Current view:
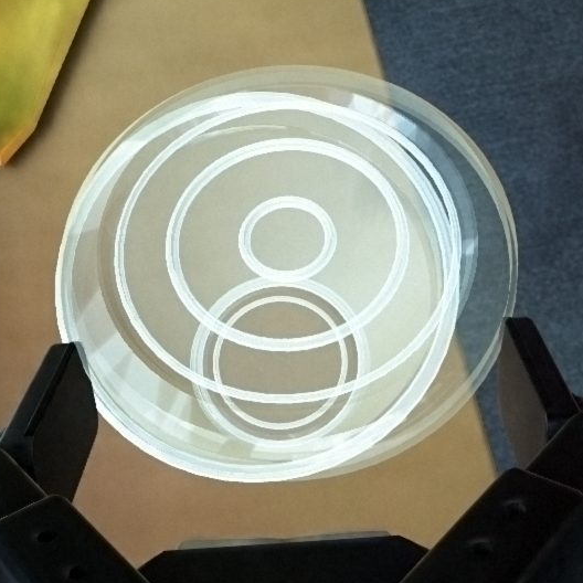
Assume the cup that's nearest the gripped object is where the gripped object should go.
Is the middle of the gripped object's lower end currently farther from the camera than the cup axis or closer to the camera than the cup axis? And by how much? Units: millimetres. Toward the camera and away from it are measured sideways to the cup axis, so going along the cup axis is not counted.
closer, 1.8 mm

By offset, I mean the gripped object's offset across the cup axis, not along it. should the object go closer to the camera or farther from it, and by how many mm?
farther from the camera, 1.8 mm

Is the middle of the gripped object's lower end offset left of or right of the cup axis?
right

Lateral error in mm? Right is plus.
7.7 mm

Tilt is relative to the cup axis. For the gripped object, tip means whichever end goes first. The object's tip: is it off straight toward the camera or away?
Toward, by 12°.

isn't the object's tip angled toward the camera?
yes
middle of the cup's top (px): (257,272)
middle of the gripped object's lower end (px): (289,257)
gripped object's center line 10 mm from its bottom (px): (286,233)
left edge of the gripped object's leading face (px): (64,298)
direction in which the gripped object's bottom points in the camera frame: [0.03, 0.47, 0.88]
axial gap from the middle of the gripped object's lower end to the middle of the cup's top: 13.0 mm
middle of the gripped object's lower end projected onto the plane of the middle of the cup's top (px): (291,273)
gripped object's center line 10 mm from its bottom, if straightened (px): (288,242)
